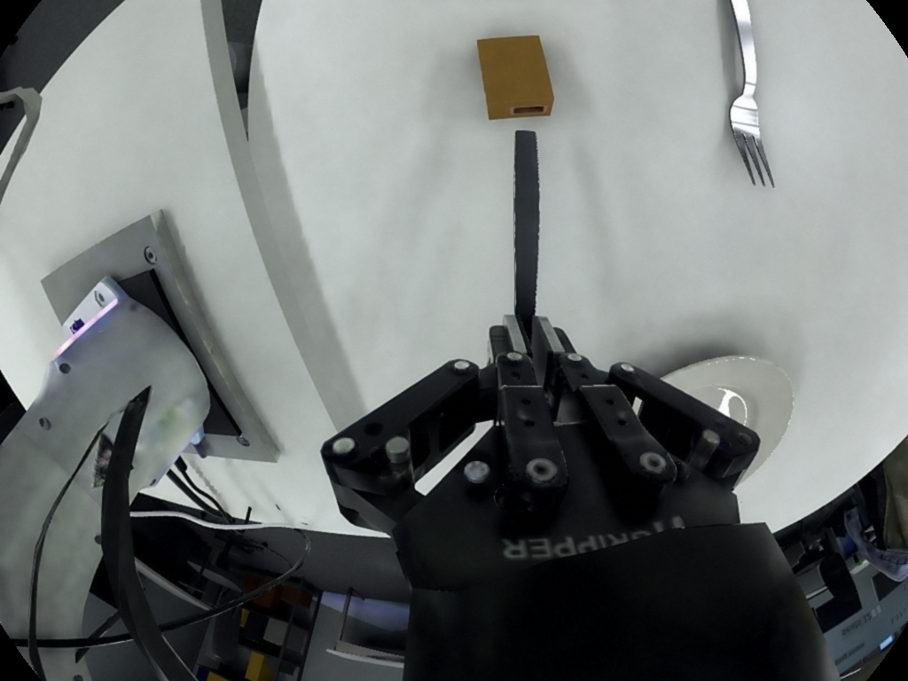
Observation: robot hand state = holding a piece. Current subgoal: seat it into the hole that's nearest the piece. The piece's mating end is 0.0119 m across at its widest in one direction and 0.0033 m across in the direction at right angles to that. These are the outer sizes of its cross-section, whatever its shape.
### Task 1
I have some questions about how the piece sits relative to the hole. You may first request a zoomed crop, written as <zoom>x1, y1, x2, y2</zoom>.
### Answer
<zoom>430, 70, 590, 230</zoom>
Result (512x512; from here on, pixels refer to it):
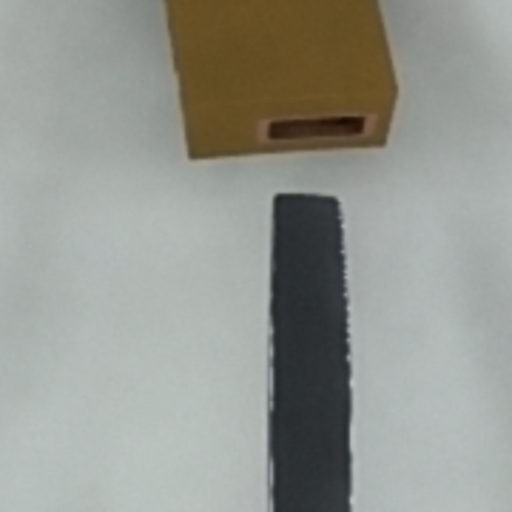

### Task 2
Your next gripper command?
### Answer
Swing the piece's tail end 7° right, pivoting on its leading end. Turn it 5° counterclockwise, as seen from its tail end. Move the piece 3.4 mm right and 3.5 mm away from the camera. Then guide it straight in.
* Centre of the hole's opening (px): (316, 128)
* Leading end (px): (306, 198)
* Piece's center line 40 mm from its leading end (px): (310, 447)
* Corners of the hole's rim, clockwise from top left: (268, 121), (366, 115), (362, 134), (268, 140)
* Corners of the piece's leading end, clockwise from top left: (273, 191), (341, 196), (338, 205), (271, 200)
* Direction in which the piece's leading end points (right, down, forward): [0.02, -0.99, -0.11]
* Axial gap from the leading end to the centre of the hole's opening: 14.1 mm
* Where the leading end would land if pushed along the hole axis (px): (292, 120)
